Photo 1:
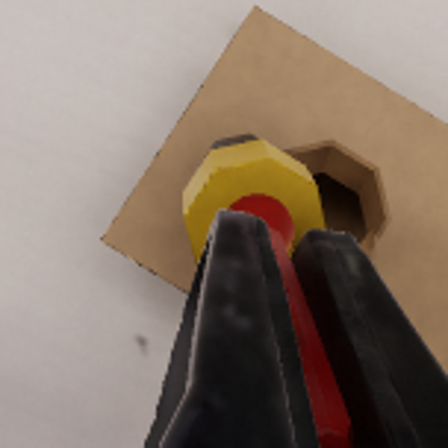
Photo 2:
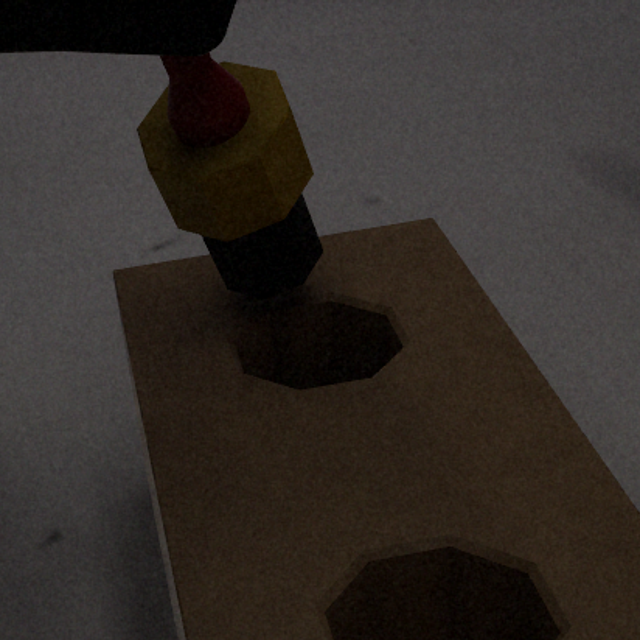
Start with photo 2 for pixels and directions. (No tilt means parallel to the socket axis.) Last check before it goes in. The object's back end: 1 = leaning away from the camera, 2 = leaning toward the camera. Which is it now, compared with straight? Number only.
2
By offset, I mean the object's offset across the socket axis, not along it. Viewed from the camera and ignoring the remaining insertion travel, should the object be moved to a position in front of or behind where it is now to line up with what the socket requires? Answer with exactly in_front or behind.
in_front
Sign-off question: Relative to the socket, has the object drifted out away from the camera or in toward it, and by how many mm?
Out away from the camera, 14.9 mm
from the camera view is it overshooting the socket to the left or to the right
to the left
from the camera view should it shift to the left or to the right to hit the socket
to the right
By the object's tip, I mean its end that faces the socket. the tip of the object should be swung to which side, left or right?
left
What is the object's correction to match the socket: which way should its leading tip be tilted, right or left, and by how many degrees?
Left, 12.0 degrees
